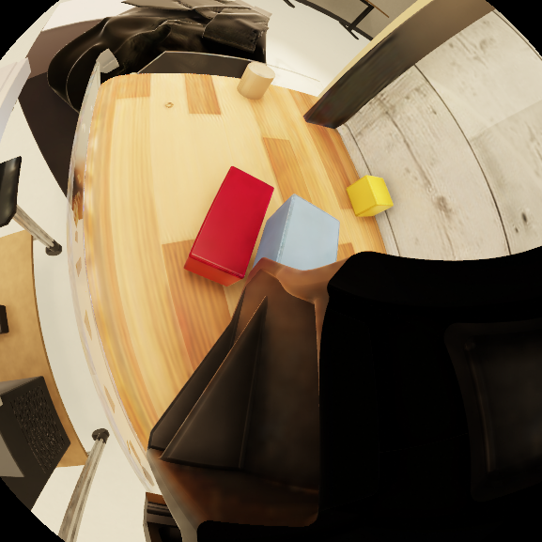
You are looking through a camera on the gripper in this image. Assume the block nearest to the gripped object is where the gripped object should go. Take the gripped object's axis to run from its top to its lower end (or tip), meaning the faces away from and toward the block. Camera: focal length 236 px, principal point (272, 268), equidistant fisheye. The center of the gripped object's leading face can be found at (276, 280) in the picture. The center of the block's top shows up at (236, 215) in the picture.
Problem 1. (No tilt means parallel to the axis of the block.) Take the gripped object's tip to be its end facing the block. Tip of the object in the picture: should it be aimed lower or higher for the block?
higher
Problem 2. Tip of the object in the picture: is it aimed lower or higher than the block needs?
lower
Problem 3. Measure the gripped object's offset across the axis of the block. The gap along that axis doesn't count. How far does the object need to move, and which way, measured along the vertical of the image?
33.6 mm toward the top
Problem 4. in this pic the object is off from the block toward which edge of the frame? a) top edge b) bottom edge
b
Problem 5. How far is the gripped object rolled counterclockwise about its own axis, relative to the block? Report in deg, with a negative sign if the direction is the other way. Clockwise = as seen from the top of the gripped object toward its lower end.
-0.1
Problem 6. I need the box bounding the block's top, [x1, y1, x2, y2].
[187, 163, 275, 279]
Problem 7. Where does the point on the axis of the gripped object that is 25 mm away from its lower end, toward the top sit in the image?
(305, 265)
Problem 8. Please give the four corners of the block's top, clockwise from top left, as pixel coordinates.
(231, 163), (275, 186), (244, 279), (187, 255)
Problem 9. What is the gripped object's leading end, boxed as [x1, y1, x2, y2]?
[233, 220, 307, 348]
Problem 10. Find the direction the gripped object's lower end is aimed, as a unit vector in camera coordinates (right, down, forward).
[-0.47, 0.30, 0.83]
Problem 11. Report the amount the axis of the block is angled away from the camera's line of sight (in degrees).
30.7 deg
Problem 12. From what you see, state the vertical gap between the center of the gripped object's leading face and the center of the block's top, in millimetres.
6.1 mm
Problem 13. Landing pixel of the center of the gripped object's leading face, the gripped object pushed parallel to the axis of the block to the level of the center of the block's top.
(270, 282)
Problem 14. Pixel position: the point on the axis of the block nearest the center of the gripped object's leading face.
(240, 211)
